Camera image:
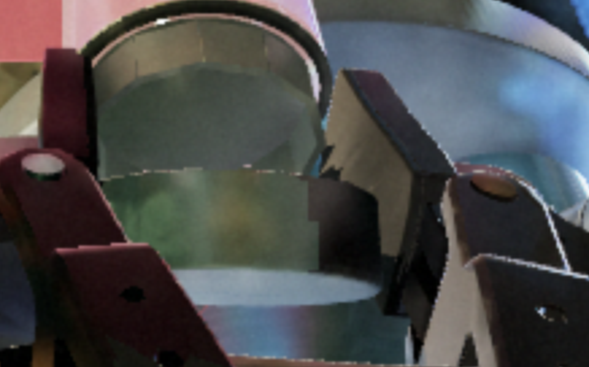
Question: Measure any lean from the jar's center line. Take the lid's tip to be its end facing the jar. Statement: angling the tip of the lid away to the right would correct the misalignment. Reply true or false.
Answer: false
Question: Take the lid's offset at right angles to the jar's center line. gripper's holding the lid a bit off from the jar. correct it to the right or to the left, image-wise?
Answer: to the left
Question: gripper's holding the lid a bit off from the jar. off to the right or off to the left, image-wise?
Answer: to the right
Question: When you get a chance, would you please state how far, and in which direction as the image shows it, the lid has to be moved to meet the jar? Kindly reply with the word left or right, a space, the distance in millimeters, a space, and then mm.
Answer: left 2 mm
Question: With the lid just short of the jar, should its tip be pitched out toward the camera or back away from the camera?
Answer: Back away from the camera
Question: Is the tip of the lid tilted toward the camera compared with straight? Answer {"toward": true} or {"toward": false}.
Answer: {"toward": true}
